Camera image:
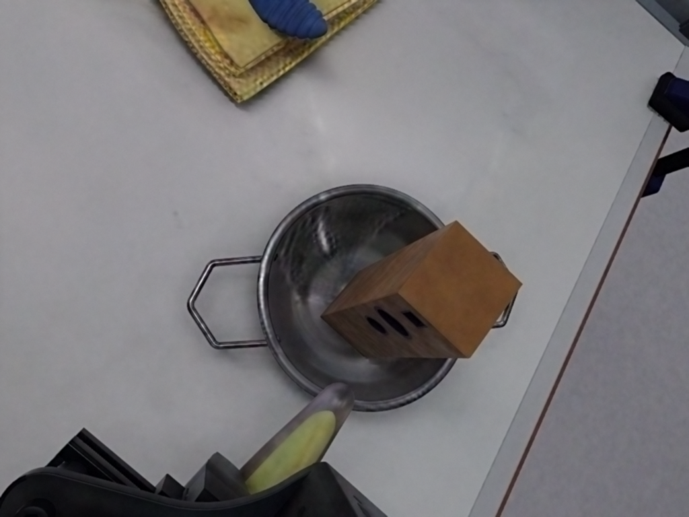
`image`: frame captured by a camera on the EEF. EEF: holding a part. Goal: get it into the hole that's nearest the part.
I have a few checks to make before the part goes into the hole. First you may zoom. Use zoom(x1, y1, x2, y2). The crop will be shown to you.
zoom(270, 247, 540, 517)
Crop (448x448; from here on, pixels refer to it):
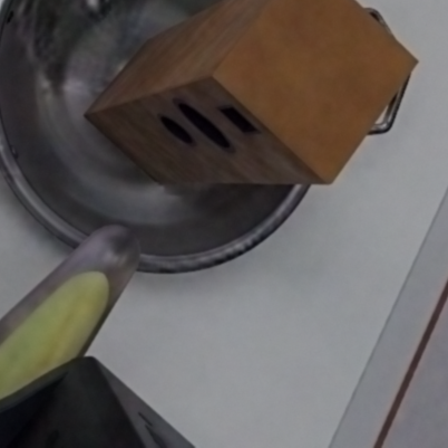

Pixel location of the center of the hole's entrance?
[204, 125]

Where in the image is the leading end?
[132, 230]

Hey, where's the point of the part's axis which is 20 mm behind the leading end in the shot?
[59, 314]

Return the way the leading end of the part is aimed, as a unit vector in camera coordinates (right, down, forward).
[0.67, -0.70, 0.24]

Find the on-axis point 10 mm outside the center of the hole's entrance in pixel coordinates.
[174, 163]

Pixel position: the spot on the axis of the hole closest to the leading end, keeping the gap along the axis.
[124, 226]

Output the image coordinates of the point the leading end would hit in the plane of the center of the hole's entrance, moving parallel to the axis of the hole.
[213, 127]

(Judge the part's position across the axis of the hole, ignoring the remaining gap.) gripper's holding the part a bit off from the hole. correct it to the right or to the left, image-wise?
to the left

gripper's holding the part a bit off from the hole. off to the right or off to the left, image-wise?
to the right

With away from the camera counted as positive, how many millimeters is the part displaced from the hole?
-3.0 mm

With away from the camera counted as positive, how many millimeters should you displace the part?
3.0 mm

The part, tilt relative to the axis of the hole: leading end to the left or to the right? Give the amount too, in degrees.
3° right

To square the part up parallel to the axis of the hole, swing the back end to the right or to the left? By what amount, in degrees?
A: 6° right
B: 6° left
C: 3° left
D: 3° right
D

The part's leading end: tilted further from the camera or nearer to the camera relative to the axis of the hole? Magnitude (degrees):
4° nearer
